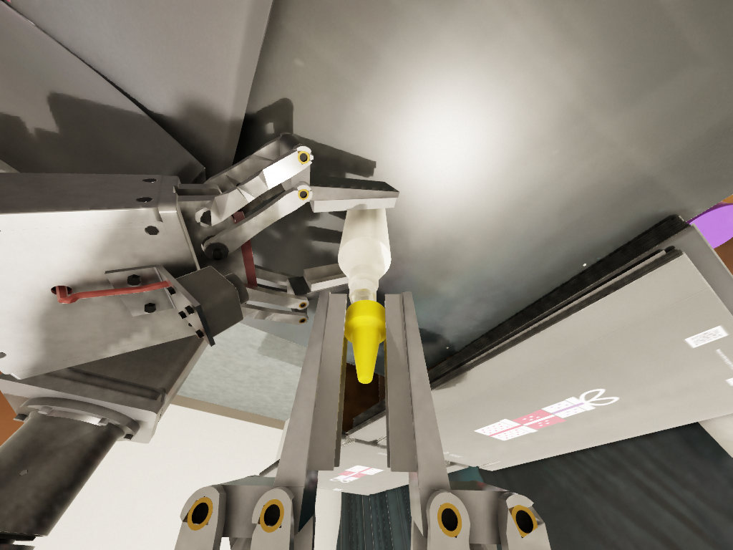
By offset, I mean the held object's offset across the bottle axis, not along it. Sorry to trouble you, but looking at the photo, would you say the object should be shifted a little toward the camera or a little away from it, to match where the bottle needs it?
away
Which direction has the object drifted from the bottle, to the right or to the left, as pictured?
It has drifted to the right.
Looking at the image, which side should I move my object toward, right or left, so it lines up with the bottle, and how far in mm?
Left, 2.0 mm
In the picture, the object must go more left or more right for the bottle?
More left
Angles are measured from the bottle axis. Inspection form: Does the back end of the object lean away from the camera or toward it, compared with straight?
The back end leans 4° toward the camera.
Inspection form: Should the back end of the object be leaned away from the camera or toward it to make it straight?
The back end should be leaned 4° away from the camera.
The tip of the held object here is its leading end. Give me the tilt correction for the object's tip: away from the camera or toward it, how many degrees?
Toward the camera, 4°
